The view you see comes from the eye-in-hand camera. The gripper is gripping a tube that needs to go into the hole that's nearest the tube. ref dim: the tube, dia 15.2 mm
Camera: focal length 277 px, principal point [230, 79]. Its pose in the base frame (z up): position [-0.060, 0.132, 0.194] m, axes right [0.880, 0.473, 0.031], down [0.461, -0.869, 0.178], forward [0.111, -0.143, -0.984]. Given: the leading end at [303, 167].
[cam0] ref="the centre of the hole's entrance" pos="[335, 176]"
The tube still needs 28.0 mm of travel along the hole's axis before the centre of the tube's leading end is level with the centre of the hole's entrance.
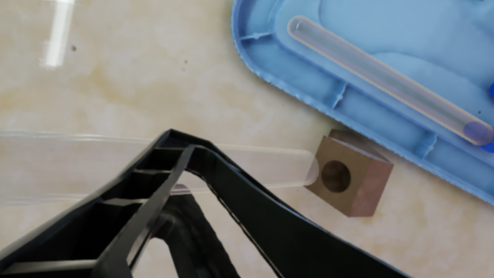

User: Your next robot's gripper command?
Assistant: Swing the tube's back end 4.9° up in the image and 2.5° away from the camera, pivoting on its leading end. Shift the tube 1.6 mm down in the image and 0.8 mm toward the camera. Then guide it straight in.
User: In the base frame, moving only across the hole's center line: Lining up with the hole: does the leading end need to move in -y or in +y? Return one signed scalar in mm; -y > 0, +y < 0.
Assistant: 1.0
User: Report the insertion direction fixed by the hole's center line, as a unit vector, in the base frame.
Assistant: [0.85, 0.00, -0.53]
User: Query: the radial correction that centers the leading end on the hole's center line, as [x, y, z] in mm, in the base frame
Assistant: [0.8, -1.0, 1.3]
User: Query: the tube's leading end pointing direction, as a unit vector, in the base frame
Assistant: [0.80, 0.05, -0.60]
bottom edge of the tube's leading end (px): [302, 185]
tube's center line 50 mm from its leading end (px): [223, 167]
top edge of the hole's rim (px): [336, 160]
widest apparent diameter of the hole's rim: 33 px
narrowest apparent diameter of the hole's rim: 29 px
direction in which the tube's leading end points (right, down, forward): [0.71, 0.22, 0.67]
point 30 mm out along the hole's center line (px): [302, 171]
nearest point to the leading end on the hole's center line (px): [304, 171]
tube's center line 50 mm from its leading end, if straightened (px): [221, 153]
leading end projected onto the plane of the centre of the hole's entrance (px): [334, 172]
